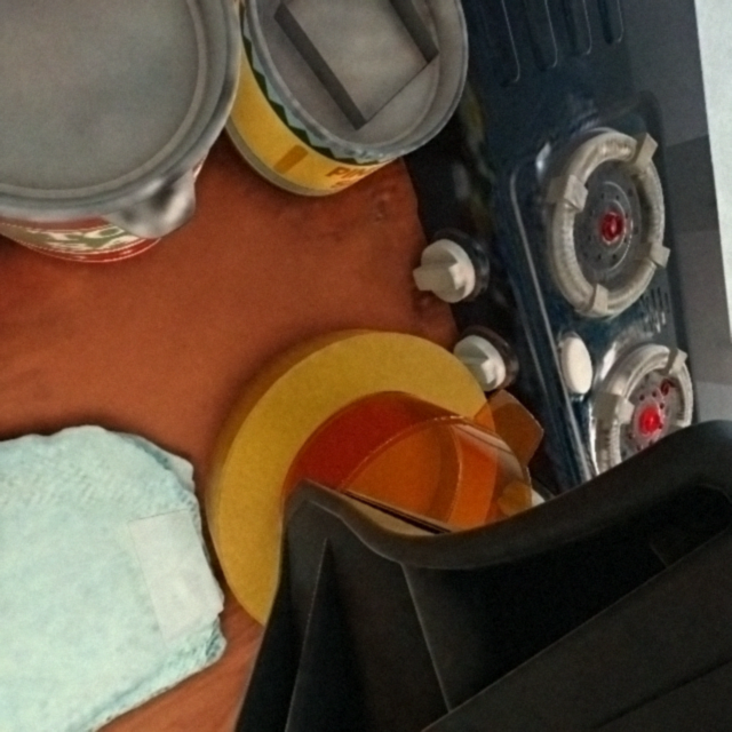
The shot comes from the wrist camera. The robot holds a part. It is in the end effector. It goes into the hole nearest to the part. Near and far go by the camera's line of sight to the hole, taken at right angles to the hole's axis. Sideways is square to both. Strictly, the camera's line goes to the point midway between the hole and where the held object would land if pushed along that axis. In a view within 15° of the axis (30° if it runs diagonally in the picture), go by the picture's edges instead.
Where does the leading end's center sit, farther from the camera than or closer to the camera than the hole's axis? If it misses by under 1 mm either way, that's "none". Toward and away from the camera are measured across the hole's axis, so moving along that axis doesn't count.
closer
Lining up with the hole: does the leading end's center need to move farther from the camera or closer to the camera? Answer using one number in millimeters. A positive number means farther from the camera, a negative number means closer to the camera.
+7.8
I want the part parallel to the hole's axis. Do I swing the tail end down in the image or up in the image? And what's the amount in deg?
up, 5°
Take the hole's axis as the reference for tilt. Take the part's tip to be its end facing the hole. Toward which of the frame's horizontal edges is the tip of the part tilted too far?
Toward the top edge
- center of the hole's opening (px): [381, 491]
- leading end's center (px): [379, 491]
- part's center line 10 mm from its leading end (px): [392, 504]
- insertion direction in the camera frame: [-0.47, -0.13, 0.87]
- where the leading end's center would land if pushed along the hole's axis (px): [368, 483]
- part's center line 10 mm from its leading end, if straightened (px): [392, 502]
